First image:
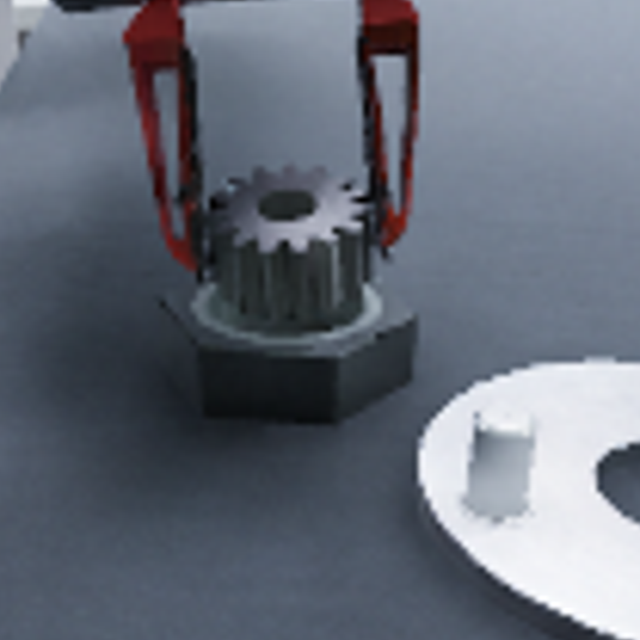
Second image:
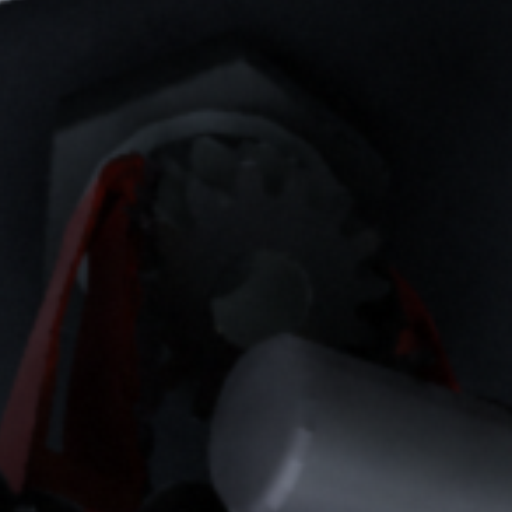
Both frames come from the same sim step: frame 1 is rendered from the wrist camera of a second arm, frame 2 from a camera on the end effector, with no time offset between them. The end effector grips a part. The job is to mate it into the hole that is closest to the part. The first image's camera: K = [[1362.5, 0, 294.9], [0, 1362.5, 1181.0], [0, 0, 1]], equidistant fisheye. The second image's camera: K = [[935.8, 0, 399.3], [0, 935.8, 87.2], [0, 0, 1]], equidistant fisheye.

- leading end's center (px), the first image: (293, 277)
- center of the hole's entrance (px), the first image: (286, 303)
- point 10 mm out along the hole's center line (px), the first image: (286, 271)
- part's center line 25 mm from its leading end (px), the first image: (287, 206)
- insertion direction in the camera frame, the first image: [-0.01, 0.47, 0.88]
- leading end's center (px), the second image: (213, 256)
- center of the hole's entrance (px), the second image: (212, 245)
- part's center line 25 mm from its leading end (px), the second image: (261, 300)
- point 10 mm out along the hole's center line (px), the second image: (219, 270)
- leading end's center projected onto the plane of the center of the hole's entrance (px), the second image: (207, 235)
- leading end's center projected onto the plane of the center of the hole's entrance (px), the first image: (293, 305)
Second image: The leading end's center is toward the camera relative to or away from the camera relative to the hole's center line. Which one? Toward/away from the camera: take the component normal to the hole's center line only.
toward
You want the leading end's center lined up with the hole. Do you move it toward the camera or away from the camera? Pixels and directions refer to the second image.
away
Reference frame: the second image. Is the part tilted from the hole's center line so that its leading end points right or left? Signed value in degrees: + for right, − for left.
-12.2
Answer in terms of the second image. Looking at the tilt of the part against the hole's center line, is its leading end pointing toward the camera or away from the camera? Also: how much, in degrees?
away, 7.8°
